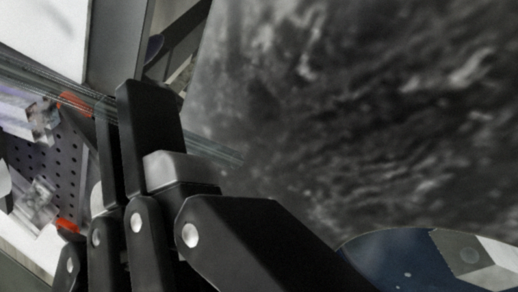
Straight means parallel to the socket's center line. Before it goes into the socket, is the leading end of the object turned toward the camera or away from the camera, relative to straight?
away
